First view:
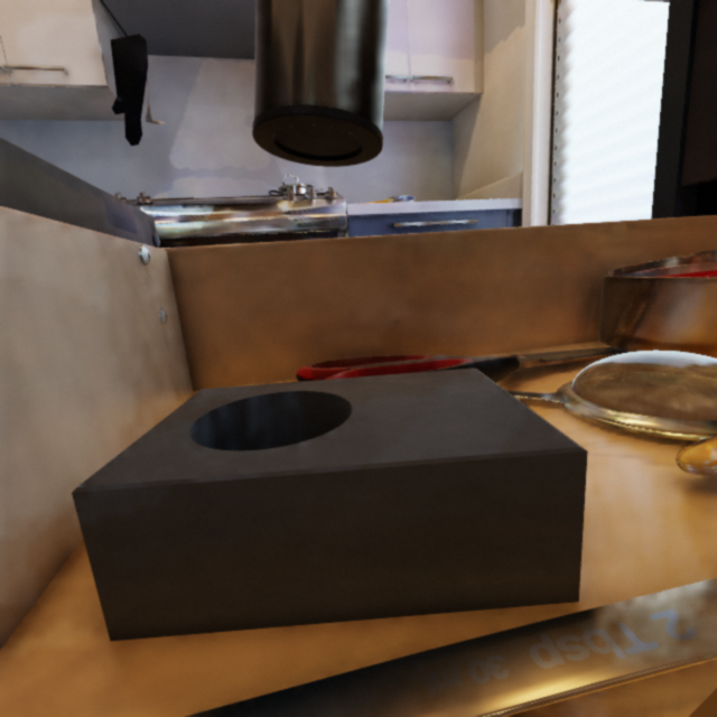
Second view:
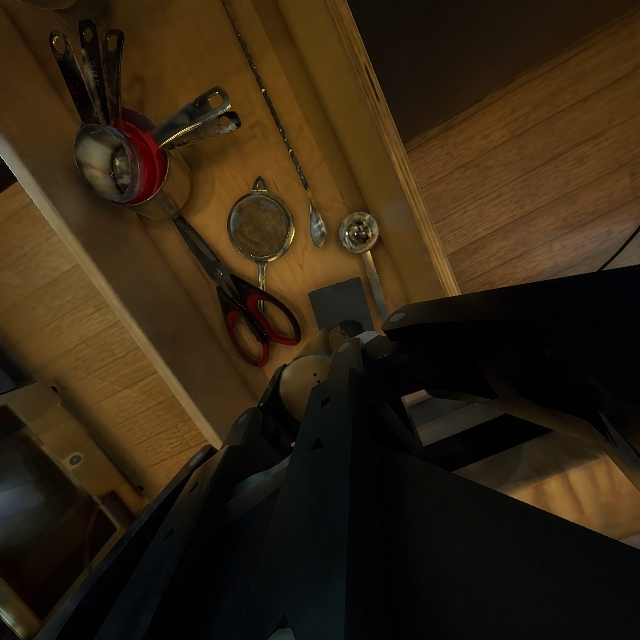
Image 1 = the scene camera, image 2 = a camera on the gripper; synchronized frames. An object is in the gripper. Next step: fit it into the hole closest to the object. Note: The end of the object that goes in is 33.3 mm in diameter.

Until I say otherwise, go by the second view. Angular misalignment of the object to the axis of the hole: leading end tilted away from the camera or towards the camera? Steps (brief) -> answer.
Leading end at [330, 347]
50 mm back along its center line: [324, 367]
If it were straight, that would be at [333, 376]
The difference has a component of 10.2 px towards the camera
At about 1.65 px/mm, that's 10.2 / 1.65 = 6.2 mm
Its tail end leans asin(6.2 / 50) = 7° that way, so its leading end points away from the camera
Answer: away
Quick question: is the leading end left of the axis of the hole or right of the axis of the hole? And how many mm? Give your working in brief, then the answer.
Leading end at [330, 347], hole at [349, 336]
Gap along the axis ≈ 65.7 mm
Pushed straight in, it lands at [328, 328]
Its miss has a component of 17.5 px left
Scale that way ≈ 0.88 px/mm
Offset = 17.5 / 0.88 = 19.9 mm
Answer: left, 19.9 mm
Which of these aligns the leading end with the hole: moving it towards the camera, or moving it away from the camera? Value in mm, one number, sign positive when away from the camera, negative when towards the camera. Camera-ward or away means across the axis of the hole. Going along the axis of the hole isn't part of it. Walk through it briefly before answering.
The second view: leading end at [330, 347], hole at [349, 336]
The first view: leading end at [318, 145], hole at [274, 415]
Let g be the gap along the axis, d the offset away from the second view's camera, and s the offset to the right in the second view
s ≈ -19.8 mm
In the second view it looks 2.1 mm out along the axis: 0.3 g + 0.95 d + 0.14 s = 2.1
In the first view it looks 67.1 mm out along the axis: 0.94 g + 0.08 d - 0.32 s = 67.1
Solving: g = 66.0 mm, d = -15.7 mm
Answer: 15.7
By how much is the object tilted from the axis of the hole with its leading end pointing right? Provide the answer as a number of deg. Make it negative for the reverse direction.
4
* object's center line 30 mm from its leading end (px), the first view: [322, 15]
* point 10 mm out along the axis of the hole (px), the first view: [268, 376]
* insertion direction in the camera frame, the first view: [0.07, 0.97, 0.22]
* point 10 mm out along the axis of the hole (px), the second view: [350, 338]
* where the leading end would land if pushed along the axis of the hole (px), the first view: [340, 387]
